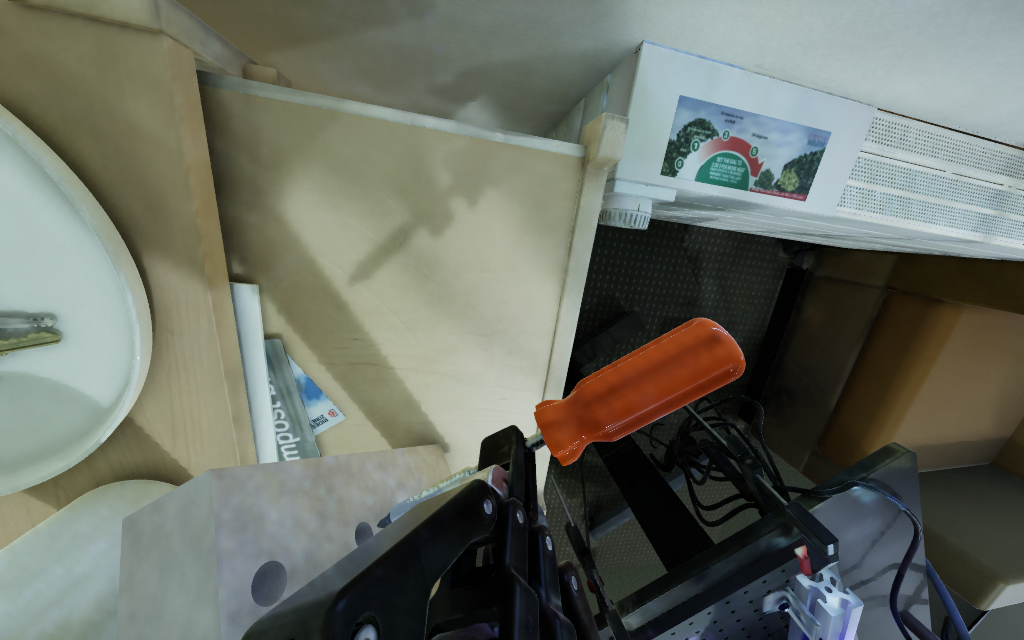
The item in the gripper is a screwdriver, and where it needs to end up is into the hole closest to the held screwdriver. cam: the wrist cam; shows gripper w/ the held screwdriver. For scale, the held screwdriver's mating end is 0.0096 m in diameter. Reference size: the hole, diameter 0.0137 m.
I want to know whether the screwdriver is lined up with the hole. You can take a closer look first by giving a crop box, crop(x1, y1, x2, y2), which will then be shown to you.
crop(330, 480, 430, 580)
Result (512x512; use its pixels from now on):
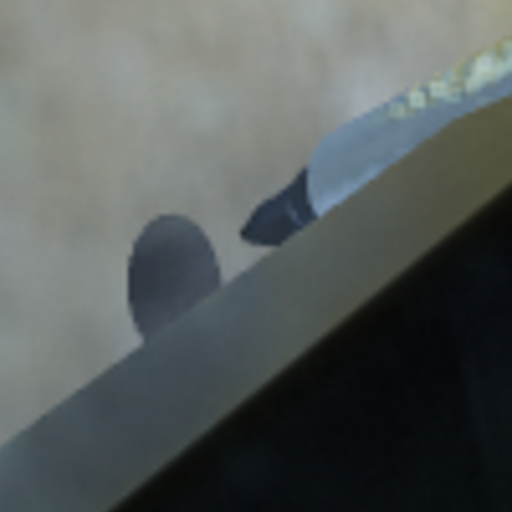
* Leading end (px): (243, 235)
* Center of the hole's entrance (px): (176, 287)
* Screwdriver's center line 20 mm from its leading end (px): (397, 153)
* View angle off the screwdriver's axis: 47°
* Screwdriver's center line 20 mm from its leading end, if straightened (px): (412, 140)
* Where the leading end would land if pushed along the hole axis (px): (171, 275)
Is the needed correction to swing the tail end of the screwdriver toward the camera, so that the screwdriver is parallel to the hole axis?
No
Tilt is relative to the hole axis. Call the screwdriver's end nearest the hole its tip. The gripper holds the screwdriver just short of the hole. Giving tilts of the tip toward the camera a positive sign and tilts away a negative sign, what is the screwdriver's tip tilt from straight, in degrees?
-8°
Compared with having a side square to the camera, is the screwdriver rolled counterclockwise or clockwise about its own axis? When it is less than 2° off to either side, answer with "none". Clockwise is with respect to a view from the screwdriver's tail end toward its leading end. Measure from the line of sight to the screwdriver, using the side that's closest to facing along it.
Counterclockwise
